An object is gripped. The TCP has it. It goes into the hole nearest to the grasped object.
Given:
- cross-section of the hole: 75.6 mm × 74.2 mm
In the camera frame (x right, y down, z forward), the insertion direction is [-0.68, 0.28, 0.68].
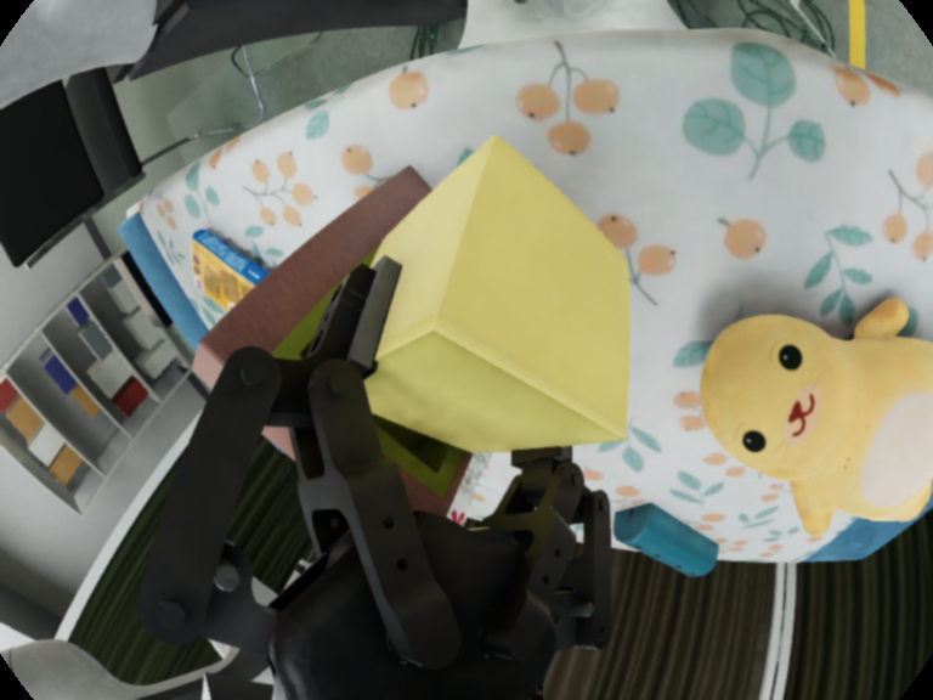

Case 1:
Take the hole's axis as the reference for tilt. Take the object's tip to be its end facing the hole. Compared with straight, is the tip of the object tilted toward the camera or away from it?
The tip is tilted 6° away from the camera.
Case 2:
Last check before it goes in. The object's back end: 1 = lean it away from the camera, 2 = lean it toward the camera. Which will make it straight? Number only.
1
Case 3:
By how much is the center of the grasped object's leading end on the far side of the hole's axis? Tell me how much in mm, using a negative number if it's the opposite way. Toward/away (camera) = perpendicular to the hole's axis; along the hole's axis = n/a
-4.0
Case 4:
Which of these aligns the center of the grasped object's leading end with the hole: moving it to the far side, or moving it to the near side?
Far side
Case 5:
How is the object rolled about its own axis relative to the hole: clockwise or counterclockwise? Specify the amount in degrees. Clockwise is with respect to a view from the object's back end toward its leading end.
17° counterclockwise
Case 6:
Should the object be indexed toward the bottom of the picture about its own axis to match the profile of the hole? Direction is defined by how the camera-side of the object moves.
No
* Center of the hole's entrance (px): (413, 354)
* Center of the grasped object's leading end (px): (425, 346)
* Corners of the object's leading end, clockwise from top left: (379, 238), (501, 316), (473, 453), (317, 389)
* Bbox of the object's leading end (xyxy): [317, 238, 501, 453]
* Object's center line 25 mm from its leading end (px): (463, 328)
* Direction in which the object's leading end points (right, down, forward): [-0.62, 0.24, 0.75]
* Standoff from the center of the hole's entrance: 14.2 mm
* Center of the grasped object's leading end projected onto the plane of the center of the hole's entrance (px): (405, 355)
